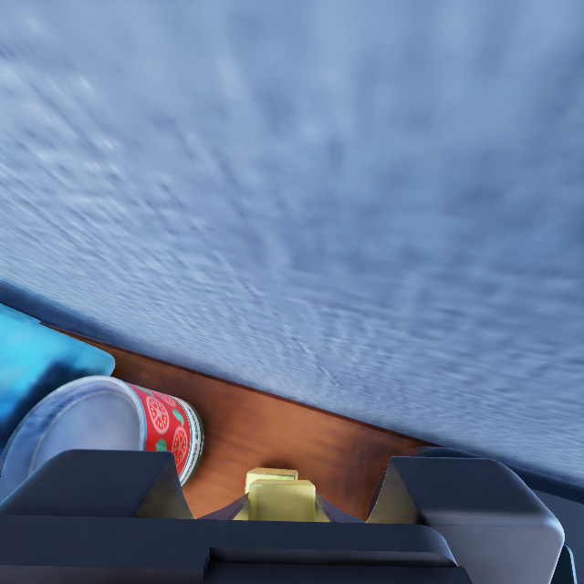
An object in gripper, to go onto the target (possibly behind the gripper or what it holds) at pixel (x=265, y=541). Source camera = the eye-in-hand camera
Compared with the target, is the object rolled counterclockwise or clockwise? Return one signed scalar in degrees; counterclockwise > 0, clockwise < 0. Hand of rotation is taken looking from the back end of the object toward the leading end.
3
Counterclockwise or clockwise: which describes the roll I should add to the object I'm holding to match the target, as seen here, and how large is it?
Clockwise, 3°.
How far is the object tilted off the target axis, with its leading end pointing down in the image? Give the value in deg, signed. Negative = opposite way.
3
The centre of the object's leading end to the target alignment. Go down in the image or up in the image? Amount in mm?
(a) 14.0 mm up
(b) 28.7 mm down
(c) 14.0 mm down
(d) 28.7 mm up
c
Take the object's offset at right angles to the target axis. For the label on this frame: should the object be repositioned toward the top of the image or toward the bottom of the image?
Bottom
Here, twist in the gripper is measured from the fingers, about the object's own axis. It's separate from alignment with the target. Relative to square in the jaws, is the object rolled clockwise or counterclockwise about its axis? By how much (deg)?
Counterclockwise, 1 deg
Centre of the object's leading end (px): (282, 516)
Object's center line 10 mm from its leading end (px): (281, 520)
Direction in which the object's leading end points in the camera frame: [-0.02, 0.52, 0.85]
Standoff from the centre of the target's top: 17.0 mm
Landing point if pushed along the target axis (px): (285, 508)
